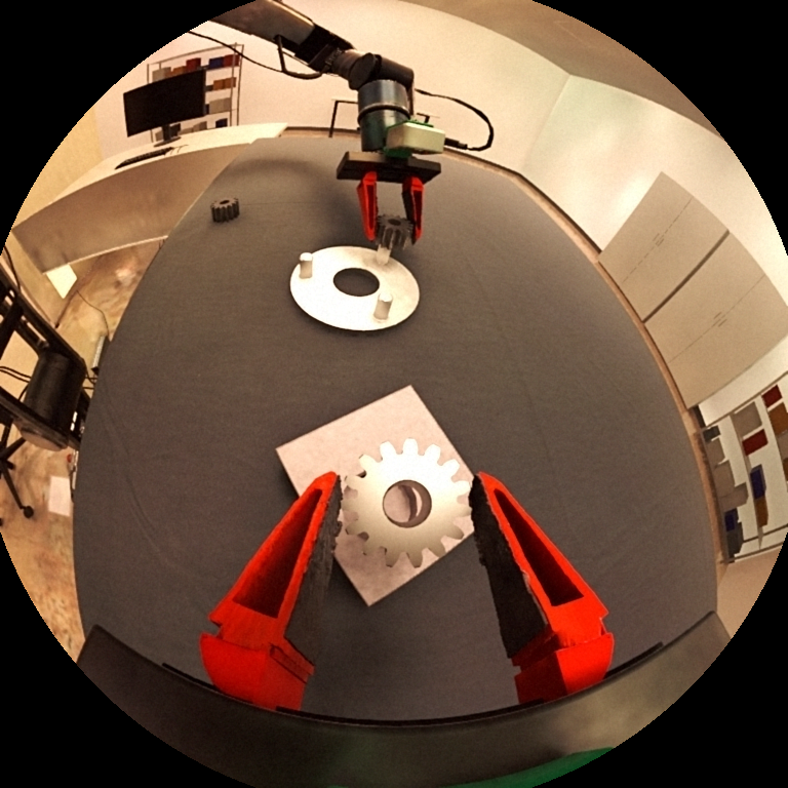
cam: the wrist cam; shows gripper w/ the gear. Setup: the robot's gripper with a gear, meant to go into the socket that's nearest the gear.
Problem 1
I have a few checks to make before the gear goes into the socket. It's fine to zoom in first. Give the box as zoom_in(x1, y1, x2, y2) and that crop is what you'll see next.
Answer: zoom_in(290, 390, 510, 610)
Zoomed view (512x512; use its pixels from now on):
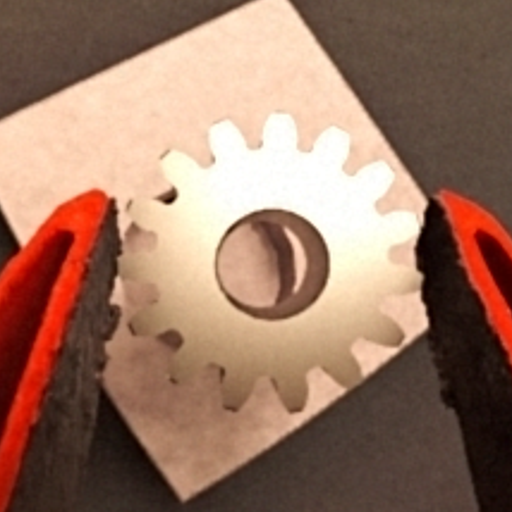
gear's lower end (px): (261, 264)
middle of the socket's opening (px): (209, 267)
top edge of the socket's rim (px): (210, 181)
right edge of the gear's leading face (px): (383, 263)
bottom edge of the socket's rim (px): (208, 356)
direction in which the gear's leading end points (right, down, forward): [-0.03, 0.37, 0.93]
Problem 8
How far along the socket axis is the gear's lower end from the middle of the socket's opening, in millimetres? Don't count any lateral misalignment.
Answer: Unclear from nearly end-on: probably 52 to 70 mm. A look from the side would help.
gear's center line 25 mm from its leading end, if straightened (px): (308, 241)
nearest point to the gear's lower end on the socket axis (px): (268, 231)
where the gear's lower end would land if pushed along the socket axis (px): (204, 289)
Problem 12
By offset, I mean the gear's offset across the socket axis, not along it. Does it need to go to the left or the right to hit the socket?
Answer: right
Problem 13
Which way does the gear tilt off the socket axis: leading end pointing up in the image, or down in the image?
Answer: up
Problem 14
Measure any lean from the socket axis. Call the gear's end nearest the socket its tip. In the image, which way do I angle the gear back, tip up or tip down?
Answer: Tip down
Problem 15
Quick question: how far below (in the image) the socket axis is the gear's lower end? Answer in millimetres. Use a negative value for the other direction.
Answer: +6
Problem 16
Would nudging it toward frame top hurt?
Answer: No
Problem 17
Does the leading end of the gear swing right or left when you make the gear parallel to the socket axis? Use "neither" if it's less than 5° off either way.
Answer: left
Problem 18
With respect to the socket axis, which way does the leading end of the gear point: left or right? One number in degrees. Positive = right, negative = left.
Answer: +11.4
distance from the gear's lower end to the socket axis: 6 mm
